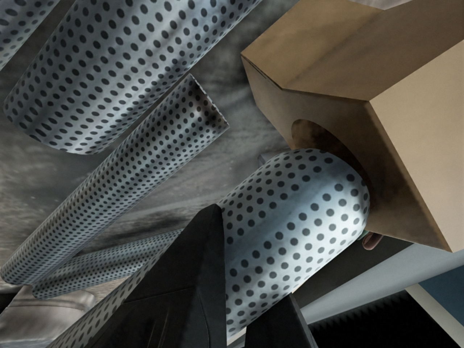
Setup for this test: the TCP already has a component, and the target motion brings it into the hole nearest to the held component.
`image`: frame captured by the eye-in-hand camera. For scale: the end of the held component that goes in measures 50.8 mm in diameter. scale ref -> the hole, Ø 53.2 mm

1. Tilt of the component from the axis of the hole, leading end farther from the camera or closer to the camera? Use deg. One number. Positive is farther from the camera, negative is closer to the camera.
6
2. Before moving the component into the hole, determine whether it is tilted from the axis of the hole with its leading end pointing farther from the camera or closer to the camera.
farther
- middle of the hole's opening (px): (322,163)
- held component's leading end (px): (323,179)
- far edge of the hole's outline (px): (311,172)
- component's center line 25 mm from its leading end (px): (284,210)
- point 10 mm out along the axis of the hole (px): (305,174)
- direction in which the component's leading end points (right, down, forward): [0.76, -0.65, -0.05]
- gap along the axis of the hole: 4.9 mm
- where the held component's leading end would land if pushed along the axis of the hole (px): (332,174)
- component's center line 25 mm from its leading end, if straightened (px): (279,204)
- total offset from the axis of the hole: 6.7 mm
